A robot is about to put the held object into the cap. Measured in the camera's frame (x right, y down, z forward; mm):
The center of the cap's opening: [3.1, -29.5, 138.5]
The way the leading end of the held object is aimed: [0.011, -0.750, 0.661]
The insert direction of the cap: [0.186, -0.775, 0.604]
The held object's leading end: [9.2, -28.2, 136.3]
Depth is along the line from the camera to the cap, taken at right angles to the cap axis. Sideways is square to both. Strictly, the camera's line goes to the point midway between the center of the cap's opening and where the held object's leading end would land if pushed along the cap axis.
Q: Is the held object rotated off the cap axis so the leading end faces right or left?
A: Left

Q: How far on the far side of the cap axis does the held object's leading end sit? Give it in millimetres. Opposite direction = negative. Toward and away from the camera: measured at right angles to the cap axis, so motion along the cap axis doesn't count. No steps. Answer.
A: -1.9

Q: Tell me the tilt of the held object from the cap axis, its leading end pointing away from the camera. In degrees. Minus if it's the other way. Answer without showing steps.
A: 5

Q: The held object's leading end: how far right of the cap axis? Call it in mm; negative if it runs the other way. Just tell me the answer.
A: 6.2
